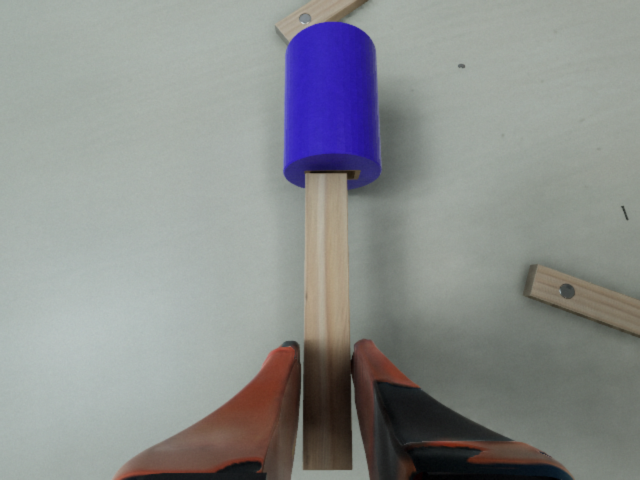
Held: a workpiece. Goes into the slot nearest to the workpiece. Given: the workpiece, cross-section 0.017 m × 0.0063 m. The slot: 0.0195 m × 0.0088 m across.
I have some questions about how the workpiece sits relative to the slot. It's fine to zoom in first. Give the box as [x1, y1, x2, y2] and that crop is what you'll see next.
[230, 140, 440, 350]
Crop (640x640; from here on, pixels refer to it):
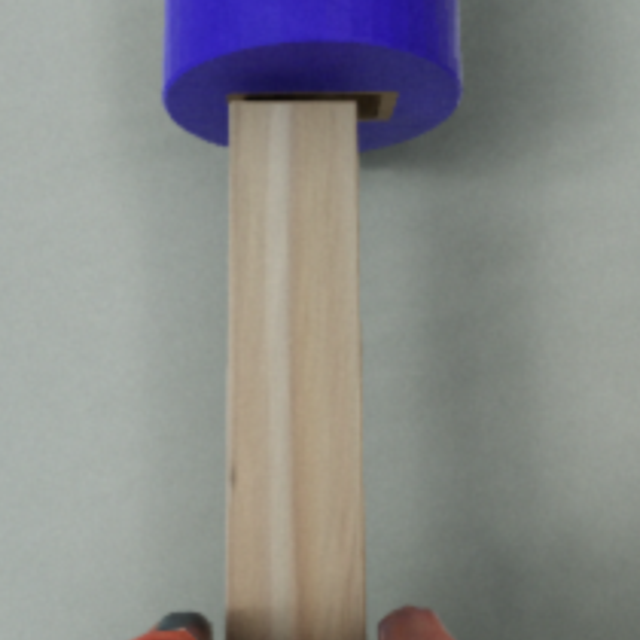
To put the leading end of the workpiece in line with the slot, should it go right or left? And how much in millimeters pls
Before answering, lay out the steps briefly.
Leading end at (293, 108), slot at (311, 107)
Gap along the axis ≈ 2.7 mm
Pushed straight in, it lands at (292, 89)
Its miss has a component of 18.3 px left
Scale that way ≈ 7.14 px/mm
Offset = 18.3 / 7.14 = 2.6 mm
Answer: 2.6 mm right
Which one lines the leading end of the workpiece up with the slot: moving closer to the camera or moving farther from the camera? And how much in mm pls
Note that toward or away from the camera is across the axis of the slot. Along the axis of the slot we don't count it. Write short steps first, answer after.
Leading end at (293, 108), slot at (311, 107)
Gap along the axis ≈ 2.7 mm
Pushed straight in, it lands at (292, 89)
Its miss has a component of 18.1 px closer to the camera
Scale that way ≈ 2.83 px/mm
Offset = 18.1 / 2.83 = 6.4 mm
Answer: 6.4 mm farther
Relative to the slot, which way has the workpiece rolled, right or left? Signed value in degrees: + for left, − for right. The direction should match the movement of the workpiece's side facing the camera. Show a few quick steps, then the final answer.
Across its leading end, its midline runs from (230, 108) to (355, 108)
Matched to the slot, that would run from (230, 108) to (355, 108)
So it's rolled about 0°
Answer: 0
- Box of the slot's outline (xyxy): [241, 94, 382, 119]
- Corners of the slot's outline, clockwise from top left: (241, 95), (382, 94), (376, 118), (244, 119)
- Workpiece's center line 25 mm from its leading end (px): (293, 287)
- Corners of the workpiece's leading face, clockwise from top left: (229, 99), (357, 98), (353, 117), (232, 117)
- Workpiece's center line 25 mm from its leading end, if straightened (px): (295, 288)
